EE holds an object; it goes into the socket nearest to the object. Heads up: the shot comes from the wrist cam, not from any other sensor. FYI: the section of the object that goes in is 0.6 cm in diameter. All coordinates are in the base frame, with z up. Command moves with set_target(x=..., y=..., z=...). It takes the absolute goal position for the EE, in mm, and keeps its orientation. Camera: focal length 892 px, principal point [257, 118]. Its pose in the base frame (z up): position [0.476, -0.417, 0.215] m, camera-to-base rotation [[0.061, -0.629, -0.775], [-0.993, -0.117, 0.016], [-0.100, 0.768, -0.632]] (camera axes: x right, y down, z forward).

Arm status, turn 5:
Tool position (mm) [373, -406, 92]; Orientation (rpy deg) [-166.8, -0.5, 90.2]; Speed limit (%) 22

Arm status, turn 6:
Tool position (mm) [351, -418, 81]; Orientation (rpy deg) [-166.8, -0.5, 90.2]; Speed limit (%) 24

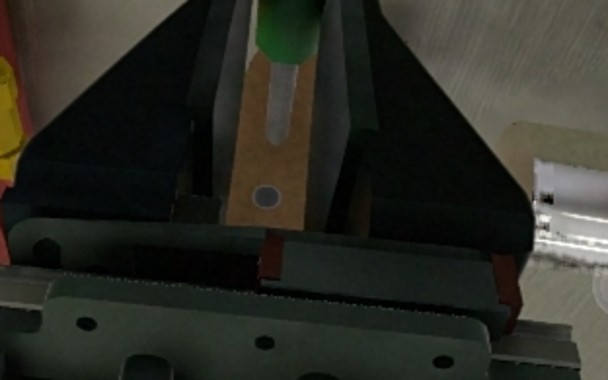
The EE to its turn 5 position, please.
set_target(x=373, y=-406, z=92)
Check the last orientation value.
[-166.8, -0.5, 90.2]
